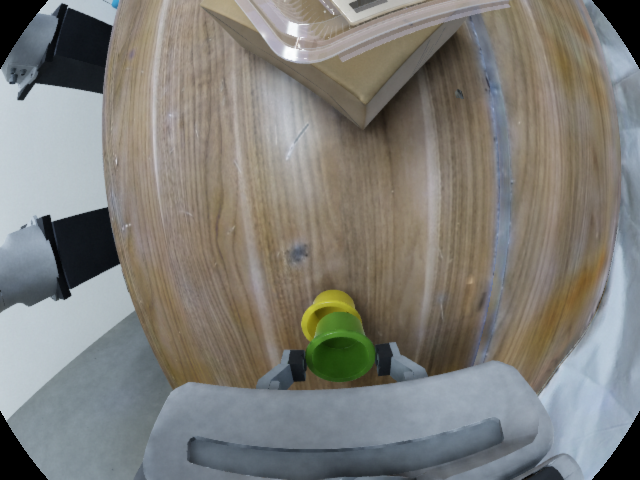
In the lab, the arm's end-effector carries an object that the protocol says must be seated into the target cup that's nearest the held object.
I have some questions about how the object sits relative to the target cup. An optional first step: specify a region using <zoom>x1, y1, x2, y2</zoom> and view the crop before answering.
<zoom>290, 270, 410, 390</zoom>
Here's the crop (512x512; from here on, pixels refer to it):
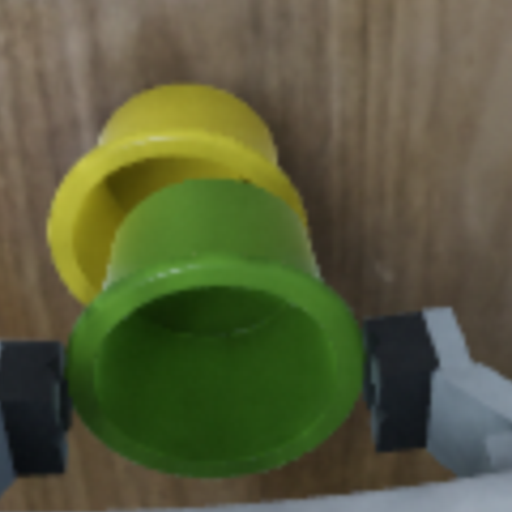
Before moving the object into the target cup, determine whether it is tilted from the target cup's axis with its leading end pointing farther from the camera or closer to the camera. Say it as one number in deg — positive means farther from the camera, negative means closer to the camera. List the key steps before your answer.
Leading end at (211,260)
30 mm back along its center line: (214,358)
If it were straight, that would be at (204,359)
The difference has a component of 1.6 px closer to the camera
At about 4.23 px/mm, that's 1.6 / 4.23 = 0.4 mm
Its rear end leans asin(0.4 / 30) = 1° that way, so its leading end points farther from the camera
Answer: 1
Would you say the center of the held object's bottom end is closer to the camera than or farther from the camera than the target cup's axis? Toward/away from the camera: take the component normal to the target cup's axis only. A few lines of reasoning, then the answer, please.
Leading end at (211,260), target cup at (176,246)
Gap along the axis ≈ 13.0 mm
Pushed straight in, it lands at (213,223)
Its miss has a component of 25.7 px closer to the camera
Scale that way ≈ 3.88 px/mm
Offset = 25.7 / 3.88 = 6.6 mm
Answer: closer
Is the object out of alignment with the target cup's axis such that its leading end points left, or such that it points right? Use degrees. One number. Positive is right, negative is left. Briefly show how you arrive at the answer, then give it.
Leading end at (211,260)
30 mm back along its center line: (214,358)
If it were straight, that would be at (204,359)
The difference has a component of 10.5 px right
At about 5.8 px/mm, that's 10.5 / 5.8 = 1.8 mm
Its rear end leans asin(1.8 / 30) = 3° that way, so its leading end points left
Answer: -3
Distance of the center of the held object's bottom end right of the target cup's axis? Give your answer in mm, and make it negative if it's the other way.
7.2
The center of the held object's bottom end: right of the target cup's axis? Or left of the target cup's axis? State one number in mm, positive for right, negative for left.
7.2
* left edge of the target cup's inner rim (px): (71,236)
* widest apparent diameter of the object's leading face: 200 px
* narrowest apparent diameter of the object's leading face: 159 px
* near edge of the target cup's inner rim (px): (184,156)
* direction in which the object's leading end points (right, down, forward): [0.05, -0.25, 0.97]
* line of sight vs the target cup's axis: 35°
